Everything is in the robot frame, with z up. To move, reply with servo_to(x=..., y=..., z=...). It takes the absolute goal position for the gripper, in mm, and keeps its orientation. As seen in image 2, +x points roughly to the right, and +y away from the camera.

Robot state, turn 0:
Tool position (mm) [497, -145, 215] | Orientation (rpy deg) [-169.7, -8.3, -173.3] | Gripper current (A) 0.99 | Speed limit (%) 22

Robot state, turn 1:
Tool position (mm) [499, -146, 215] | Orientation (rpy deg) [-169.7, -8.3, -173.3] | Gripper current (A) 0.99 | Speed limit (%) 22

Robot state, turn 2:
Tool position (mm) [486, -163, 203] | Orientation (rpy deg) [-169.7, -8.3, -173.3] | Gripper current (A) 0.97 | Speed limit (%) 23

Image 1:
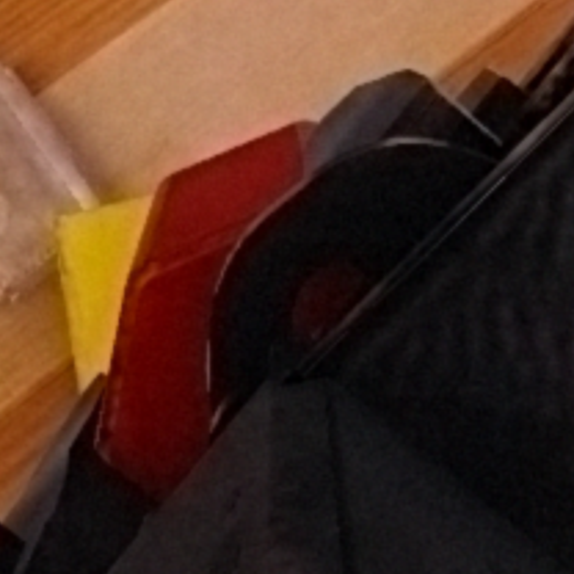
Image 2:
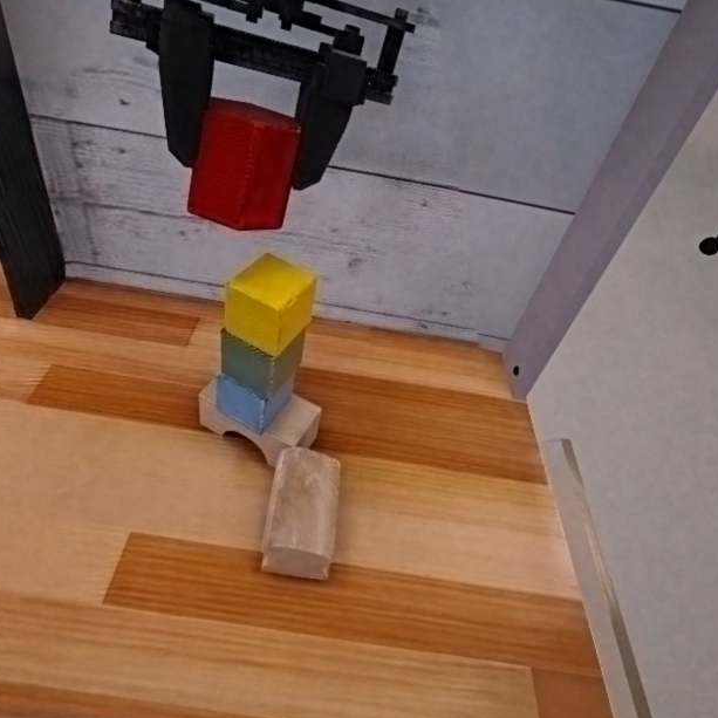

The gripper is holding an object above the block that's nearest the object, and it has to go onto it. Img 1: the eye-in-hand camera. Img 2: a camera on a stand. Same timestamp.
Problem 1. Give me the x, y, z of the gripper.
[486, -163, 203]

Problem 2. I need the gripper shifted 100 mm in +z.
servo_to(x=486, y=-163, z=303)

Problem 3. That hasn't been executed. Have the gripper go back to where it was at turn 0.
servo_to(x=497, y=-145, z=215)
